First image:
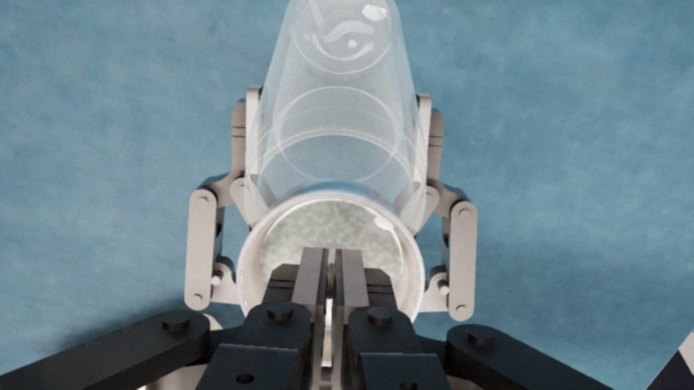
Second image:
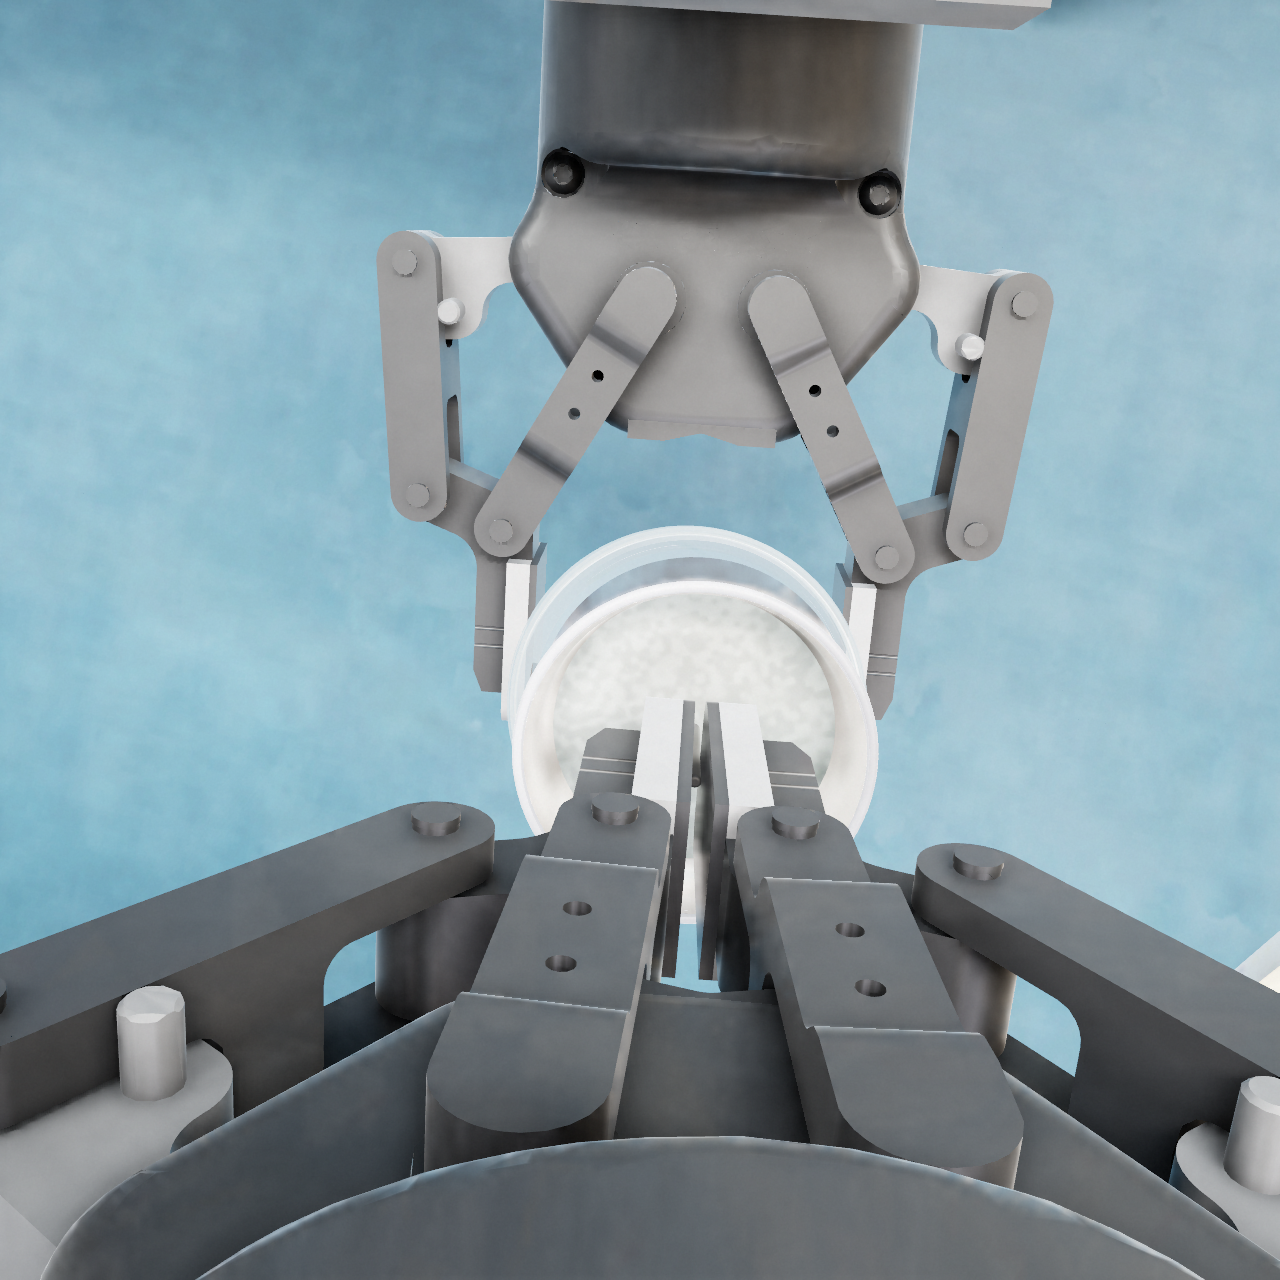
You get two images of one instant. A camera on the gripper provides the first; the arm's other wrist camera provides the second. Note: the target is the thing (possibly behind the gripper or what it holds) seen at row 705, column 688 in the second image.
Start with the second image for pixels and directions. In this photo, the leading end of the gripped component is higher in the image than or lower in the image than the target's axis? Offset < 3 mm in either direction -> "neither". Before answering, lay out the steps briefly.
Leading end at (693, 707), target at (688, 705)
Gap along the axis ≈ 25.2 mm
Pushed straight in, it lands at (689, 707)
Its miss has a component of 1.5 px toward the bottom of the picture
Scale that way ≈ 5.84 px/mm
Offset = 1.5 / 5.84 = 0.3 mm
Final answer: neither
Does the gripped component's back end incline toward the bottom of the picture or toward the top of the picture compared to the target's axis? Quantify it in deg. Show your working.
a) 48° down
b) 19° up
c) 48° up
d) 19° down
Leading end at (693, 707)
30 mm back along its center line: (695, 782)
If it were straight, that would be at (699, 707)
The difference has a component of 75.0 px toward the bottom of the picture
At about 7.58 px/mm, that's 75.0 / 7.58 = 9.9 mm
Its back end leans asin(9.9 / 30) = 19° that way, so its leading end points toward the top of the picture
Final answer: d
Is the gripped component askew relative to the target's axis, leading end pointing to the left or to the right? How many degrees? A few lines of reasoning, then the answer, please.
Leading end at (693, 707)
30 mm back along its center line: (695, 782)
If it were straight, that would be at (699, 707)
The difference has a component of 4.1 px to the left
At about 7.56 px/mm, that's 4.1 / 7.56 = 0.5 mm
Its back end leans asin(0.5 / 30) = 1° that way, so its leading end points to the right
Final answer: right, 1°
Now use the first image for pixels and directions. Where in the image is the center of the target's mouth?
(334, 205)
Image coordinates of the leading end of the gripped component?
(332, 253)
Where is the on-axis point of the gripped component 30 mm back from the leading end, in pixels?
(329, 296)
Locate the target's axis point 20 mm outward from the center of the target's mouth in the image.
(333, 243)
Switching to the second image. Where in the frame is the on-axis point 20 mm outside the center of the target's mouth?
(691, 705)
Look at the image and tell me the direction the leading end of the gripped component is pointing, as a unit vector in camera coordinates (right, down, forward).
[0.03, -0.29, 0.96]
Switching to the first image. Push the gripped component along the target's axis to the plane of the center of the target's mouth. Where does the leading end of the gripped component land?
(334, 204)
